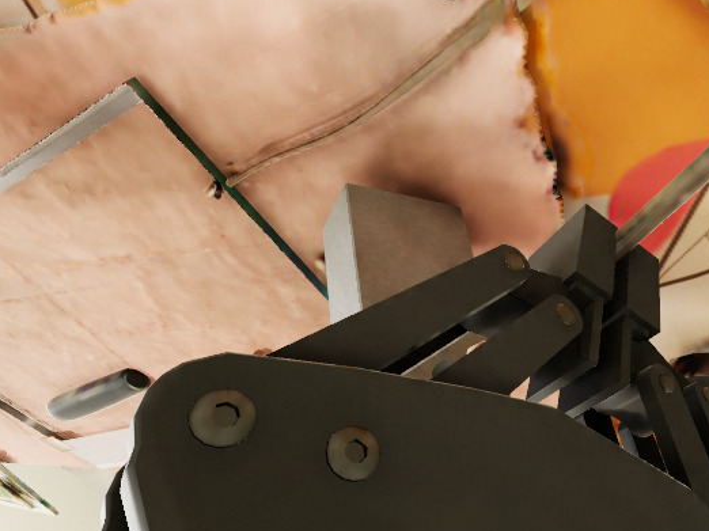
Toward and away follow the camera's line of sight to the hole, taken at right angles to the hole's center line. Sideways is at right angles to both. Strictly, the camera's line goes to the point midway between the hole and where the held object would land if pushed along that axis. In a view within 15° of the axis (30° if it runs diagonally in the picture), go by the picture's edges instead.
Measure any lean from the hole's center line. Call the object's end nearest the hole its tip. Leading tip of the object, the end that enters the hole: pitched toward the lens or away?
Toward the lens
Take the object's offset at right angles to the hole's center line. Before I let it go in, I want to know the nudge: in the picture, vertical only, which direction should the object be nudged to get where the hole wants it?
Up
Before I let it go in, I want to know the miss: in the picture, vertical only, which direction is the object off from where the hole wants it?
Down
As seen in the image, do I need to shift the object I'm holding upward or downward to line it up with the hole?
upward
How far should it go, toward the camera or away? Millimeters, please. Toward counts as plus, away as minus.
-7.2 mm
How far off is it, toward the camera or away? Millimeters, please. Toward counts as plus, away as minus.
+7.2 mm
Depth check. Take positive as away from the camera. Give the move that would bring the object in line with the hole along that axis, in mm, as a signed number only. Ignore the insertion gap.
+7.2
